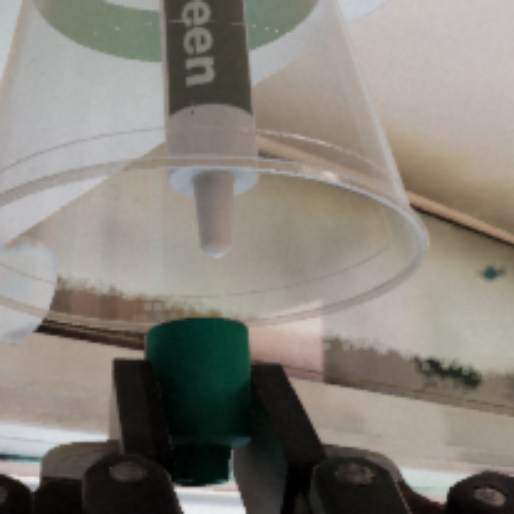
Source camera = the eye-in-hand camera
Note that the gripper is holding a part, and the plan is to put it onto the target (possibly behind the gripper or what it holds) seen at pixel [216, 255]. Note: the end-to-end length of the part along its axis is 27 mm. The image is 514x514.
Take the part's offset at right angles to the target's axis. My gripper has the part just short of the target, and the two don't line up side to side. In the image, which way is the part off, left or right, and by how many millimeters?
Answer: Left, 4 mm
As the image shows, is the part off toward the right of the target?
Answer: No
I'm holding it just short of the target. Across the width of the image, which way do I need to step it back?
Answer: To the right.
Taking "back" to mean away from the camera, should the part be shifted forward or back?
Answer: back
